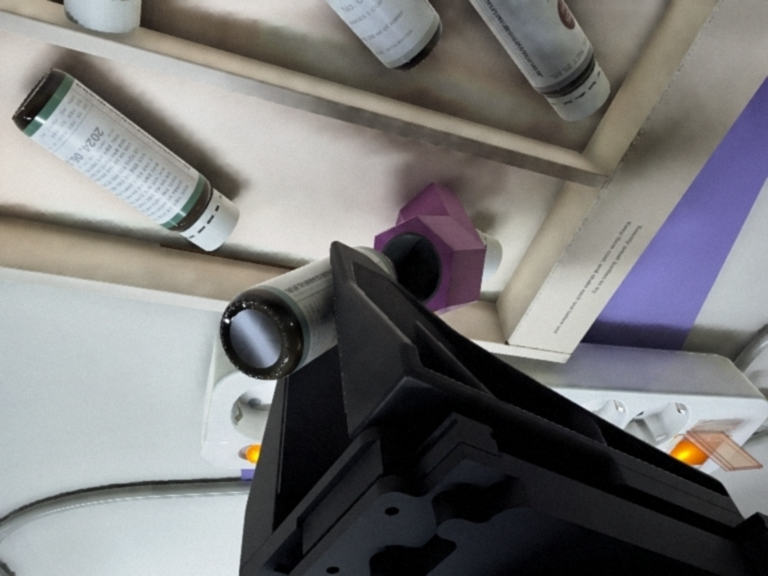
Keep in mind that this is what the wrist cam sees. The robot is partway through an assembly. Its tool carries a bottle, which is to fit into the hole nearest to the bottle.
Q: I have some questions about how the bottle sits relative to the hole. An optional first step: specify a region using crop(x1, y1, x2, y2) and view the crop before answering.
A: crop(20, 50, 450, 480)
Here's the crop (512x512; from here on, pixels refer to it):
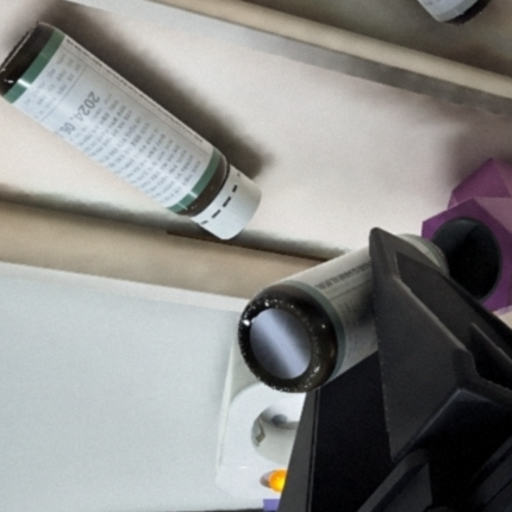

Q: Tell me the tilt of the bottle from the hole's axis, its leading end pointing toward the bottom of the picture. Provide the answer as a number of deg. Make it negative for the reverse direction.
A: -10

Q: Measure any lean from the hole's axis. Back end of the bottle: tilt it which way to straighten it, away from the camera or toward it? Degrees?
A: Away from the camera, 10°

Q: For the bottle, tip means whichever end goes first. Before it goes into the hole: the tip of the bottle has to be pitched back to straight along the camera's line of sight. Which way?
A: Toward the lens
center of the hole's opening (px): x=463, y=262
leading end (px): x=424, y=268
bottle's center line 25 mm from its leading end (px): x=382, y=290
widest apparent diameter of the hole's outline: 83 px
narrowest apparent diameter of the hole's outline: 69 px
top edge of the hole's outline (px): x=459, y=220
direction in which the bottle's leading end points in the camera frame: [0.42, -0.24, 0.88]
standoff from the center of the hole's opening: 19.8 mm
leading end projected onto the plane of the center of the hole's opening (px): x=462, y=264
